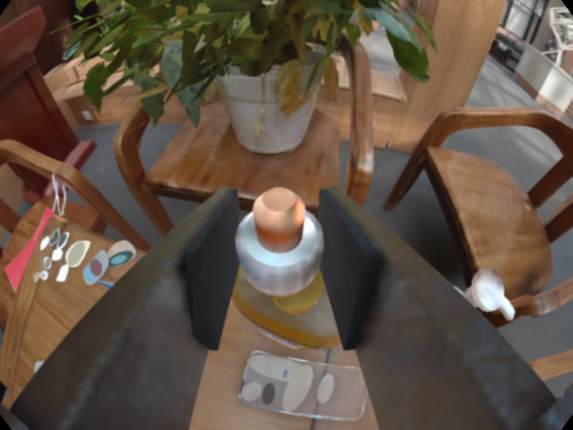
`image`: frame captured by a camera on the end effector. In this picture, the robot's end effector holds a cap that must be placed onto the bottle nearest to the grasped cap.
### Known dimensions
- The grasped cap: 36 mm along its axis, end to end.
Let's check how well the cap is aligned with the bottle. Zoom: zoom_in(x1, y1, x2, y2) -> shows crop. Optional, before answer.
zoom_in(200, 130, 390, 320)
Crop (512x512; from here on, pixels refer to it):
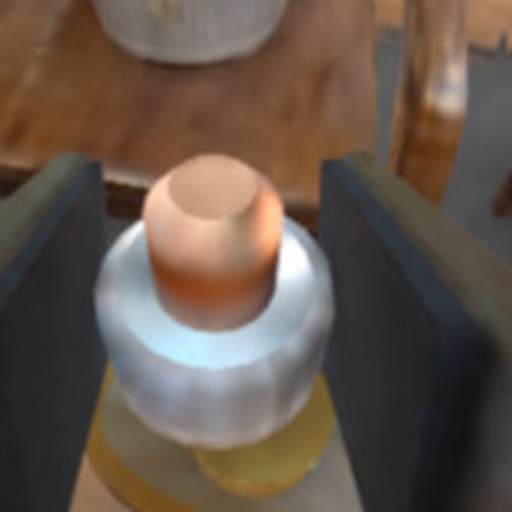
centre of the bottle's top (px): [260, 410]
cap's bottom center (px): [216, 351]
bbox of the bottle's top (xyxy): [185, 341, 334, 483]
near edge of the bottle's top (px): [256, 483]
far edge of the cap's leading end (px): [224, 267]
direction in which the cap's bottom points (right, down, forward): [-0.01, 0.63, 0.78]
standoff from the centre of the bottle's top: 14.5 mm
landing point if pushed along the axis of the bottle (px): [217, 382]
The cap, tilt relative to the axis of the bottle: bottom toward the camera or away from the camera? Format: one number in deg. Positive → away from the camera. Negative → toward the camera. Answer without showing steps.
-6.6
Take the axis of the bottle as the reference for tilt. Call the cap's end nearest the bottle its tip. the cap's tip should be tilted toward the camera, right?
no
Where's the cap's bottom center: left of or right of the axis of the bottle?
left
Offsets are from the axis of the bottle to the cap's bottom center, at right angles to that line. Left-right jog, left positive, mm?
-7.5 mm
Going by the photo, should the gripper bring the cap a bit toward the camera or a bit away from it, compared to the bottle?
A bit toward the camera, 4.3 mm.
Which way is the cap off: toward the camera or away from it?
Away from the camera, 4.3 mm.
